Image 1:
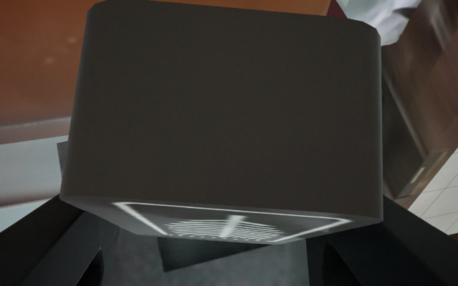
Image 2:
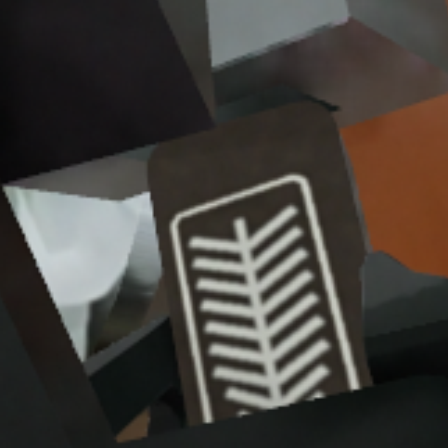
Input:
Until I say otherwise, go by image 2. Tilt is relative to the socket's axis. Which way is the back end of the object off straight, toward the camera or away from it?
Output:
Toward the camera, by 7°.
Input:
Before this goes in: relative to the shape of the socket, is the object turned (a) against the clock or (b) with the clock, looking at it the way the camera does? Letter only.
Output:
b
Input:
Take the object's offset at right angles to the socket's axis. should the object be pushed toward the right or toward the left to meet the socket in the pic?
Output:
toward the left
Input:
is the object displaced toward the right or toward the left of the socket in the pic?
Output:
toward the right
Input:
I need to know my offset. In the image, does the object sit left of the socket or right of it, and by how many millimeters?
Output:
Right of it, 4.3 mm
